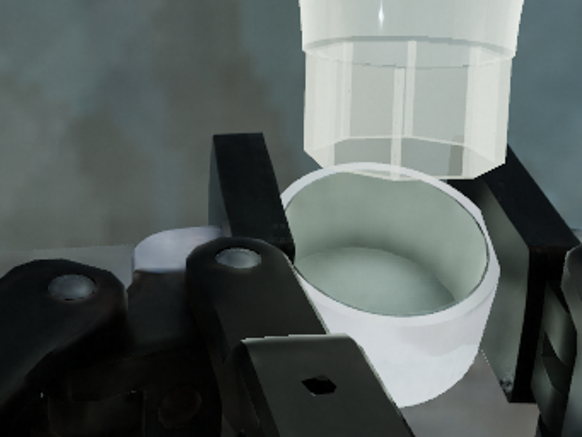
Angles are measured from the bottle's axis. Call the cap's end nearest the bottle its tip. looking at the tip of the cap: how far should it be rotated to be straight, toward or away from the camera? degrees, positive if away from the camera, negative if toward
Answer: +26°

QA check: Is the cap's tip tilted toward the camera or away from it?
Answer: The tip is tilted 26° toward the camera.

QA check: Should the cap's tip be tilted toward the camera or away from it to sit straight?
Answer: The tip should be tilted 26° away from the camera.

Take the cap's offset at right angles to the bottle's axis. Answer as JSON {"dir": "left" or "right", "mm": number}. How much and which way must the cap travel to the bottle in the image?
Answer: {"dir": "right", "mm": 1.9}

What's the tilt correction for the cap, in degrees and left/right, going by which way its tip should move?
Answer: 6° left

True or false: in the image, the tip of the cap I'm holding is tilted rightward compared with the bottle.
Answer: True

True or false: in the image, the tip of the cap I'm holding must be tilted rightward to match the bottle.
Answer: False
